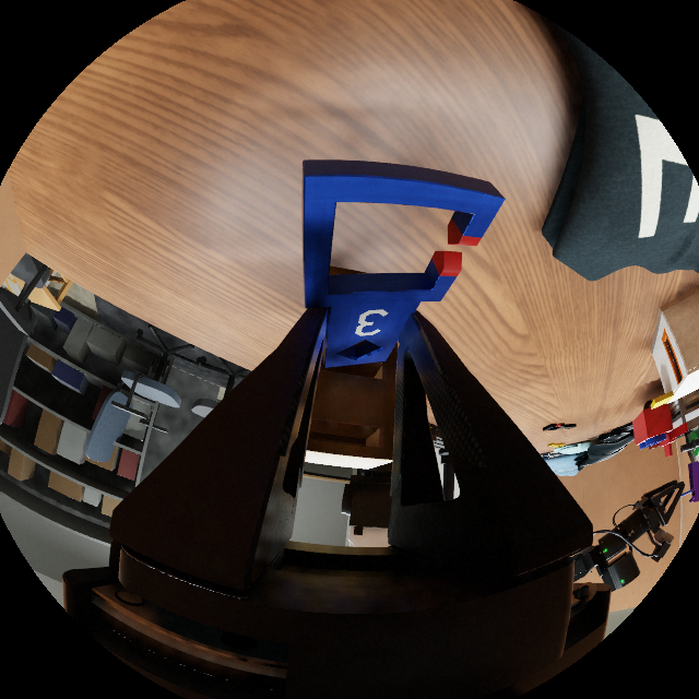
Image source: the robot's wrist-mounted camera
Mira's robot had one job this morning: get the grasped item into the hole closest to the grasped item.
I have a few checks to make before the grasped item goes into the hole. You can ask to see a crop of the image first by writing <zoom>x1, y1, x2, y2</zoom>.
<zoom>210, 150, 490, 430</zoom>
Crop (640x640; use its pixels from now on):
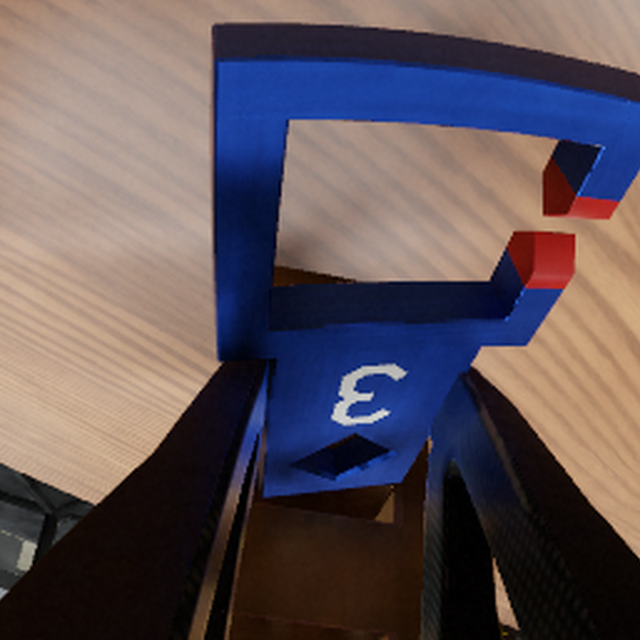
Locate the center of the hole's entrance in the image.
(322, 493)
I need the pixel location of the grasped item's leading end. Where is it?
(330, 473)
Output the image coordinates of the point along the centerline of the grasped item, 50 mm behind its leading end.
(384, 311)
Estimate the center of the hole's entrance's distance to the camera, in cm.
11.9 cm
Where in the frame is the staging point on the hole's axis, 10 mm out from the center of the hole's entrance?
(331, 470)
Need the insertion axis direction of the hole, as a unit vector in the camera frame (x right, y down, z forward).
[-0.16, 0.48, 0.86]
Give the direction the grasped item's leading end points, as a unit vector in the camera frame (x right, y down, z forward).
[-0.12, 0.43, 0.89]
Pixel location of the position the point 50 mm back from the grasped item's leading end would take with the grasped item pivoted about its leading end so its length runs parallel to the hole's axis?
(399, 294)
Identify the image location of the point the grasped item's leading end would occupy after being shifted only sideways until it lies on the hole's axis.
(324, 488)
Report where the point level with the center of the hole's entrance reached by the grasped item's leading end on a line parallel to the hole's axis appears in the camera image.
(327, 479)
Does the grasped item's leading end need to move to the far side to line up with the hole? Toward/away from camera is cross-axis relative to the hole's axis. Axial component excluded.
no
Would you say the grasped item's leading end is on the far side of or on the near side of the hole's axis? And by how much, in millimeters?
far side, 3.4 mm
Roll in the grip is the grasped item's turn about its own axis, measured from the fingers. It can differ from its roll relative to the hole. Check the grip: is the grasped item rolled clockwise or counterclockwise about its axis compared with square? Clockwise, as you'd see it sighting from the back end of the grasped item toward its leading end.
counterclockwise
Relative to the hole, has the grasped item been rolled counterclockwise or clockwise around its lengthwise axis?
counterclockwise
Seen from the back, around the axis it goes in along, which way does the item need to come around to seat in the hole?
Clockwise
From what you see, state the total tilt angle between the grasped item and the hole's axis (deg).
4.5°
